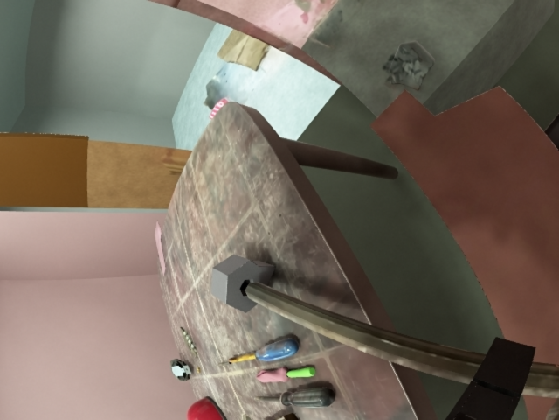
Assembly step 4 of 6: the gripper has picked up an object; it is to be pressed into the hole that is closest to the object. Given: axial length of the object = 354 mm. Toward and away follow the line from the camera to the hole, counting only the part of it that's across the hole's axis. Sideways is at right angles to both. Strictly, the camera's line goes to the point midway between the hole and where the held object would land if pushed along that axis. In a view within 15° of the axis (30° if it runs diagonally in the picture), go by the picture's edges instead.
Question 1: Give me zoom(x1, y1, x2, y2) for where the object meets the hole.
zoom(220, 230, 320, 330)
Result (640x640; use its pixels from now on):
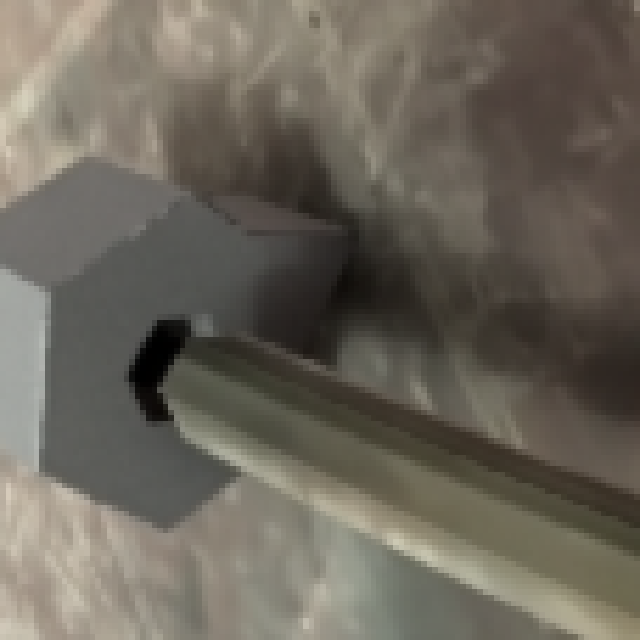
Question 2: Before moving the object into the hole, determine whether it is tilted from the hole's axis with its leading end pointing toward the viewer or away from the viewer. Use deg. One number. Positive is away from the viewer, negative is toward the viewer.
-1
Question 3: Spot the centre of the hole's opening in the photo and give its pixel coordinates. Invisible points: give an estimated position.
(178, 369)
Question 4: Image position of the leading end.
(205, 381)
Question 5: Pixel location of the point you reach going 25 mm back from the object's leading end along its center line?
(291, 422)
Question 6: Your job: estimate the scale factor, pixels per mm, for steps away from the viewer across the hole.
4.2
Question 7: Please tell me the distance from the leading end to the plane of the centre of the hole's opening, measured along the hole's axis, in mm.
10.4
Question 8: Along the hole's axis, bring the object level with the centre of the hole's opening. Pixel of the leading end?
(173, 365)
